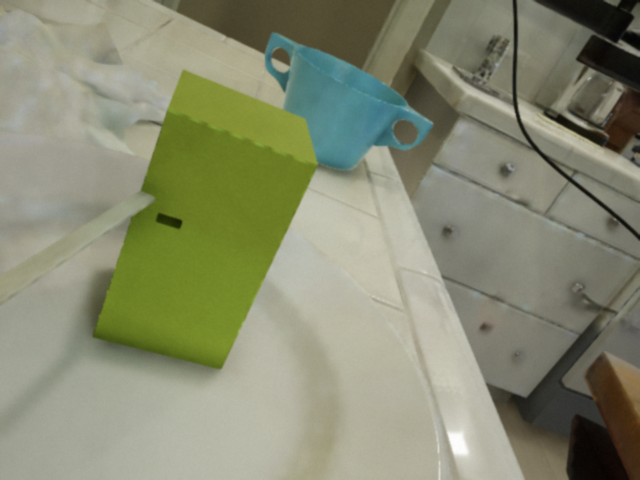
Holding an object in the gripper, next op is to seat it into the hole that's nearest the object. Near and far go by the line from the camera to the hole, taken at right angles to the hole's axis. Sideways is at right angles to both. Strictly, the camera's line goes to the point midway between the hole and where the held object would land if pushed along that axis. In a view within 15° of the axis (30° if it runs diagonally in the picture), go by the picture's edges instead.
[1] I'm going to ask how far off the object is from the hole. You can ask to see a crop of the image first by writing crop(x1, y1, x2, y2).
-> crop(50, 130, 190, 270)
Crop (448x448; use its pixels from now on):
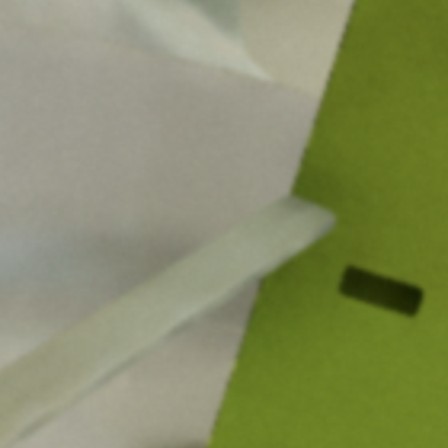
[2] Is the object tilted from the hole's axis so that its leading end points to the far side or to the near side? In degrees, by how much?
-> far side, 2°
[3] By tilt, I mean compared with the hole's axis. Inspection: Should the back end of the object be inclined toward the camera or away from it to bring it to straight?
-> The back end should be inclined 2° away from the camera.
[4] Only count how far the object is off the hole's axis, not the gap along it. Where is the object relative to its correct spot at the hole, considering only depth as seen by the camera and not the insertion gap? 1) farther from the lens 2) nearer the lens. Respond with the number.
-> 2
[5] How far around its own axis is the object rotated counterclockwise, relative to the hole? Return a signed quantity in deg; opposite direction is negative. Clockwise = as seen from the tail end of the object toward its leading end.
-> +4
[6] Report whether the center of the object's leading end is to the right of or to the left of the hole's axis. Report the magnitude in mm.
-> left, 7.3 mm
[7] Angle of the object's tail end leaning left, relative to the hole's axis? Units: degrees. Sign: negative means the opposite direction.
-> +19
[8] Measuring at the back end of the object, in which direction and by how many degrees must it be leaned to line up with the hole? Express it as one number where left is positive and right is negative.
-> -19°
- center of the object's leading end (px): [311, 210]
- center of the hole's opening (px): [381, 291]
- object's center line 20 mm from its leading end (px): [184, 290]
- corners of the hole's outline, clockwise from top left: [346, 264], [426, 290], [415, 318], [336, 293]
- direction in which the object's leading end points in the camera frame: [0.19, -0.36, 0.91]
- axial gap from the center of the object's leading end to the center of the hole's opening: 1.3 mm
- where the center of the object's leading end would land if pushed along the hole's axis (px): [314, 203]
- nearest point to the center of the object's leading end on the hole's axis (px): [379, 298]
